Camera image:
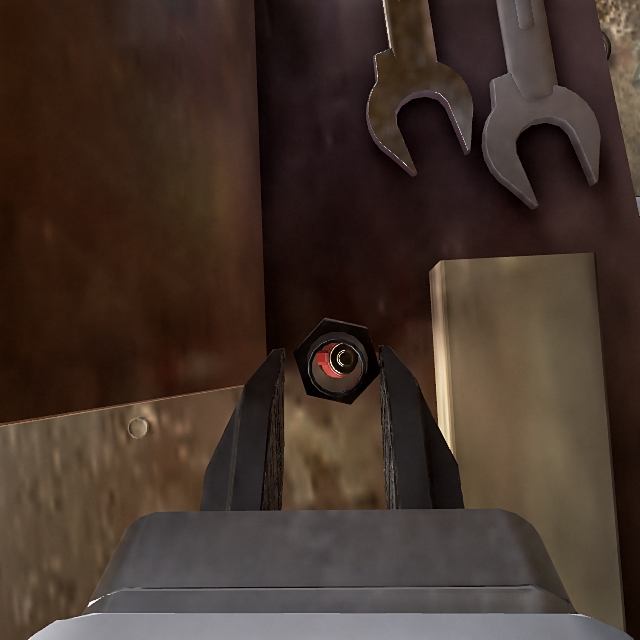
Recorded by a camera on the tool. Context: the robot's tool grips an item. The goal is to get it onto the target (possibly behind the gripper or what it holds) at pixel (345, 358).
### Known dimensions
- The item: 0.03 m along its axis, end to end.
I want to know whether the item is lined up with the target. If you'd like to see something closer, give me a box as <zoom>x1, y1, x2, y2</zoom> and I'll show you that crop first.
<zoom>280, 280, 400, 400</zoom>
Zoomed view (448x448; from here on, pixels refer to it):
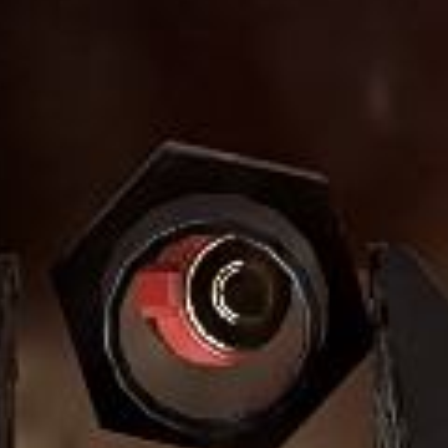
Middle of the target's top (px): (244, 292)
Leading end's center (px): (214, 286)
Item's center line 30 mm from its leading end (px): (211, 328)

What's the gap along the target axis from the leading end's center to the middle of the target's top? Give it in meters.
Hard to tell from nearly end-on: about 0.013 to 0.032 m. A look from the side would settle it.
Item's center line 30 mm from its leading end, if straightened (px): (205, 288)
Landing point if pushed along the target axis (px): (218, 286)

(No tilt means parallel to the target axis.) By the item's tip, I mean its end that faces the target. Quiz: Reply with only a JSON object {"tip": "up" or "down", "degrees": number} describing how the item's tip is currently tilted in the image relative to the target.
{"tip": "up", "degrees": 5}

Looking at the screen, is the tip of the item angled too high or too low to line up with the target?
Too high

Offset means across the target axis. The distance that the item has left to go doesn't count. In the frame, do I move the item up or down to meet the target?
down

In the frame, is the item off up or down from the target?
up
